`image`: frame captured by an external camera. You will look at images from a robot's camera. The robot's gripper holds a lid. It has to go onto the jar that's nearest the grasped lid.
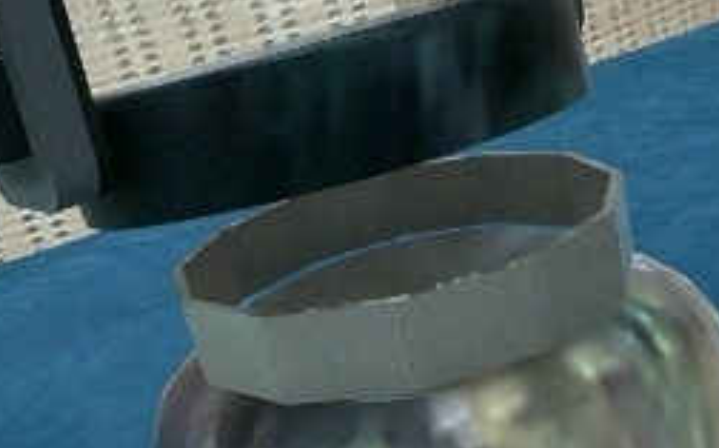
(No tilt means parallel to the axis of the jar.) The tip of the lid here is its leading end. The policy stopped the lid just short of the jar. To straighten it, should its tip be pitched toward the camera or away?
Its tip should be pitched away from the camera.
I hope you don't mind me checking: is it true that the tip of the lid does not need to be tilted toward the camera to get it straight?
Yes
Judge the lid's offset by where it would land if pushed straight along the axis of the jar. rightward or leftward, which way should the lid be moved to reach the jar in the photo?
rightward
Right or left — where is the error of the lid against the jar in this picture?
Left
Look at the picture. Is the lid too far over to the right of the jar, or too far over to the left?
left
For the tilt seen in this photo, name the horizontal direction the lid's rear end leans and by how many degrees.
Left, 2°
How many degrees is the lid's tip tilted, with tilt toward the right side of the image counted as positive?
2°
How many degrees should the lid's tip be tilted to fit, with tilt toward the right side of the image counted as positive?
-2°
